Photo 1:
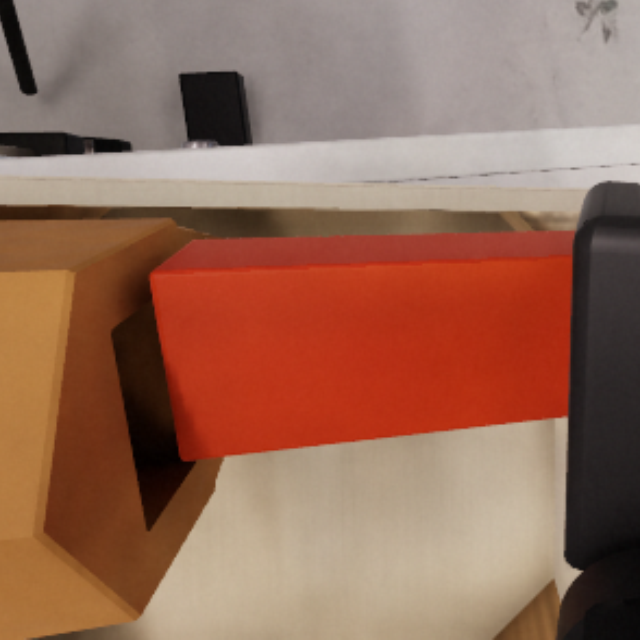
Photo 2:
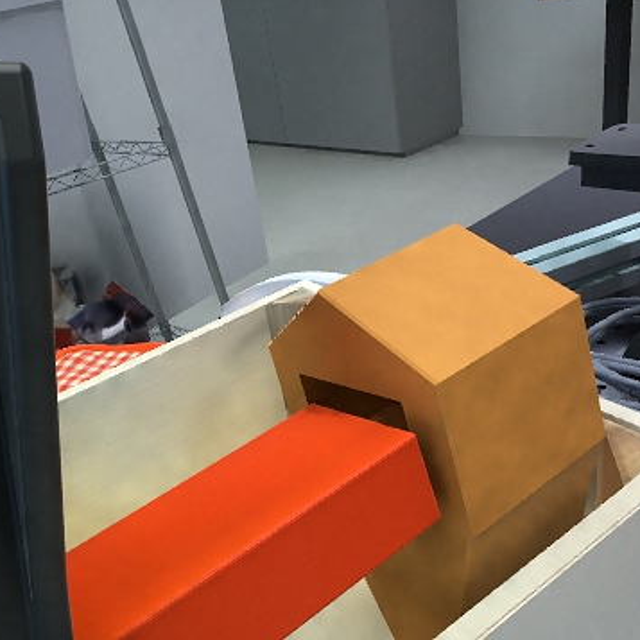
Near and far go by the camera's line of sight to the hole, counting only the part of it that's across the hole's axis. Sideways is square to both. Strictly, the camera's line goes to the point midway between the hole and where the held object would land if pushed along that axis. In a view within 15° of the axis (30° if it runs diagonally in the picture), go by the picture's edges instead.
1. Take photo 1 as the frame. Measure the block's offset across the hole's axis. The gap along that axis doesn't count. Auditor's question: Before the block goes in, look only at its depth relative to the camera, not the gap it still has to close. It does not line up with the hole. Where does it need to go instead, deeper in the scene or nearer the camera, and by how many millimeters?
Deeper in the scene, 1.9 mm
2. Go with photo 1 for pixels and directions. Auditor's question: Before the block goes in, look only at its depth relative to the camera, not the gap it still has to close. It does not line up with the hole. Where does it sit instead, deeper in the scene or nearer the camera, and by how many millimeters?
Nearer the camera, 1.9 mm
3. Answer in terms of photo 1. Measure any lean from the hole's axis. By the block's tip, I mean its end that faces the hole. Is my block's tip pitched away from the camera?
No.
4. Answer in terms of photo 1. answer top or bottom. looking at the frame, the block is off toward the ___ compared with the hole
top
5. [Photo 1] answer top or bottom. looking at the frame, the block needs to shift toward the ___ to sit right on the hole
bottom
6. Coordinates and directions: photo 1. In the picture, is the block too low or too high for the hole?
It's too high in the picture.
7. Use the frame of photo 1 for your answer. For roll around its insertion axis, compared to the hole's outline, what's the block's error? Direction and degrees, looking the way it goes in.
Counterclockwise 1.7°
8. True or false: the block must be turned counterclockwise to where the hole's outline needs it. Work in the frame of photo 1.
False
